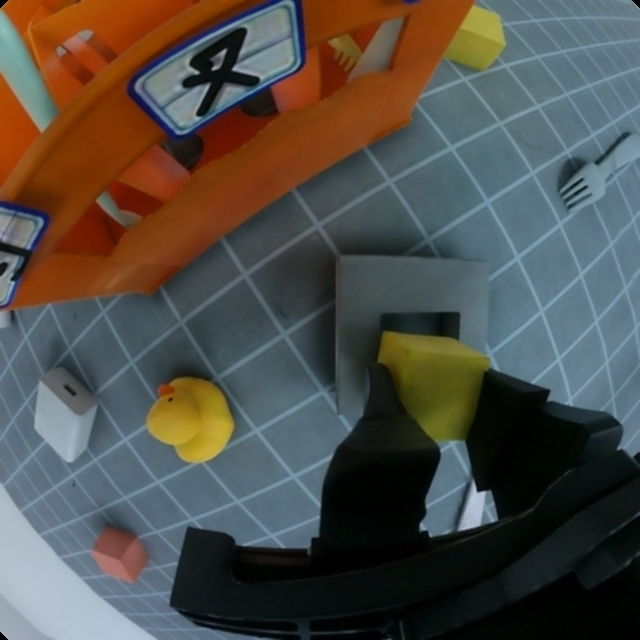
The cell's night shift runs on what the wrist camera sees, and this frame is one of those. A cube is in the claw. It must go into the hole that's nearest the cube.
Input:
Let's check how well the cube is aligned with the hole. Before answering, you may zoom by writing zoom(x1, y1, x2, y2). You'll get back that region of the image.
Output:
zoom(290, 260, 490, 460)
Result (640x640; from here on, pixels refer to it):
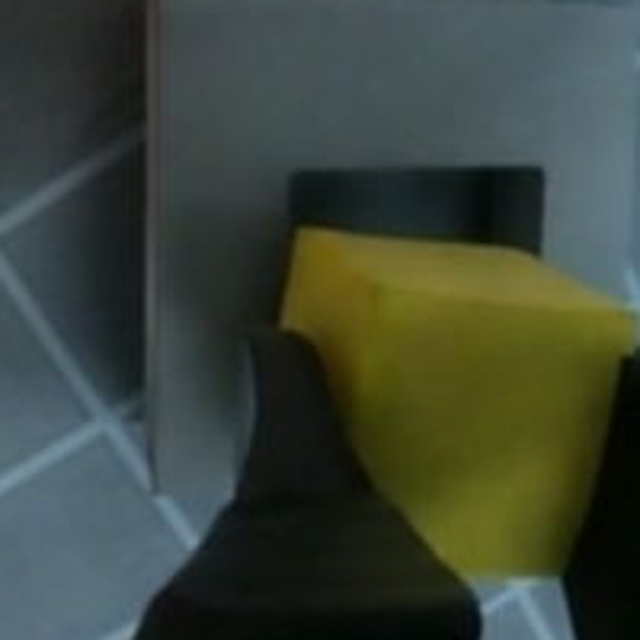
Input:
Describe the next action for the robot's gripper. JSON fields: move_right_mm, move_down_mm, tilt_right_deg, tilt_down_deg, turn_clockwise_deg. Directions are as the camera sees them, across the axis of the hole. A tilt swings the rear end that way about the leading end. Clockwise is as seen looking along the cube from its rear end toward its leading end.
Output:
{"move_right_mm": 4.5, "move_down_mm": -7.0, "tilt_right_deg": -2, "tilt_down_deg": -1, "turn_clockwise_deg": -8}
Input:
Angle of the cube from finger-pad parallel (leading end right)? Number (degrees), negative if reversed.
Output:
0
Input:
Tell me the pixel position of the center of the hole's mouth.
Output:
(416, 303)
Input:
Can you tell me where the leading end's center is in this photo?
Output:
(388, 355)
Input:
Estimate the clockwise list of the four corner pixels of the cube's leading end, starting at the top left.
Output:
(296, 218), (519, 249), (466, 476), (251, 459)
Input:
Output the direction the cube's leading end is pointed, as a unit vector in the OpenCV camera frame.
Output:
[-0.01, -0.14, 0.99]
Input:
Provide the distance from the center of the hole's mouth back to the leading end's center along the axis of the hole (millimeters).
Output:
2.5 mm
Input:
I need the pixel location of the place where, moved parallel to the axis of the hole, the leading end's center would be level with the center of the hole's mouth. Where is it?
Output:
(383, 350)
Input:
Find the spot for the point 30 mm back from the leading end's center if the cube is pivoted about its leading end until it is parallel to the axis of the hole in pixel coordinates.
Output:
(456, 426)
